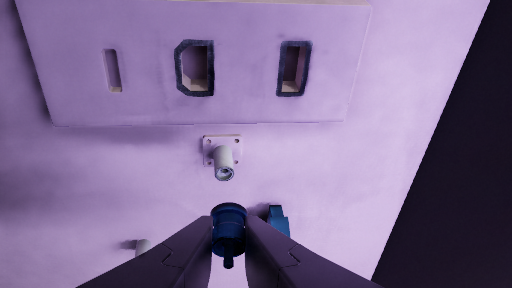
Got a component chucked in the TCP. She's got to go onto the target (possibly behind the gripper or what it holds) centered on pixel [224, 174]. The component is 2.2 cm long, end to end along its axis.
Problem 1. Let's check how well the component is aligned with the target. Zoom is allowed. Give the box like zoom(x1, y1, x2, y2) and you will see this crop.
zoom(150, 118, 320, 288)
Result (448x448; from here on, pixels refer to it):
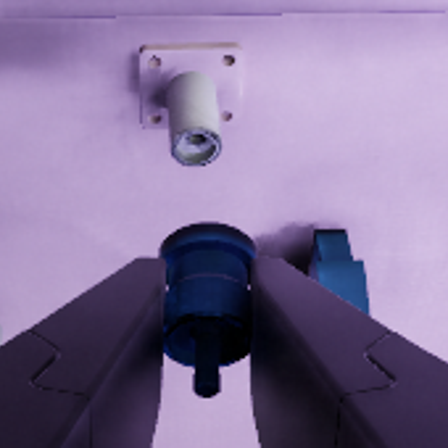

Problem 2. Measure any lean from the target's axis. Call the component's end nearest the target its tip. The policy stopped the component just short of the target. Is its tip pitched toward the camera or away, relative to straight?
Its tip is pitched toward the camera.

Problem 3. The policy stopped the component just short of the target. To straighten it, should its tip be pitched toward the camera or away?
Its tip should be pitched away from the camera.

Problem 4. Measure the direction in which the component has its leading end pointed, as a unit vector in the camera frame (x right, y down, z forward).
[-0.04, -0.66, 0.75]

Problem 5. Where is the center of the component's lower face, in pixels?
[208, 252]

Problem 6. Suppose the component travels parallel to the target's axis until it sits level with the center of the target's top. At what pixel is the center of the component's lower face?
[197, 134]

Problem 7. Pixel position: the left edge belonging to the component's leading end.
[158, 254]

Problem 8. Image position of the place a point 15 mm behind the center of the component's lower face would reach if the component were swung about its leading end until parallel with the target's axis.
[216, 340]

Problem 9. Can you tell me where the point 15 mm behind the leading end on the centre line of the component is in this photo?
[207, 344]

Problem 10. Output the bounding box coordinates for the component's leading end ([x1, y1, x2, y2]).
[158, 219, 257, 282]

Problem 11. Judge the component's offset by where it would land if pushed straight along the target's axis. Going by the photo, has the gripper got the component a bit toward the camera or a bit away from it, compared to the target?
A bit toward the camera, 3.2 mm.

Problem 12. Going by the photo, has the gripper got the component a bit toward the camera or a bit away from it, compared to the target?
A bit toward the camera, 3.2 mm.

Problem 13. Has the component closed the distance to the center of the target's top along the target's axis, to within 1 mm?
No

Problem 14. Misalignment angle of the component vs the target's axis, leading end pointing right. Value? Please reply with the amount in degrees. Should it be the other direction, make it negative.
5

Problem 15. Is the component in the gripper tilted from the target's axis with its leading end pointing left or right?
Right

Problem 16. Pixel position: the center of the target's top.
[196, 149]

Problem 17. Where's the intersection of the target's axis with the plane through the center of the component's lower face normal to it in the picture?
[206, 267]

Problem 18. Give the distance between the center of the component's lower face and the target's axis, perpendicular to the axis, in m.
0.0033
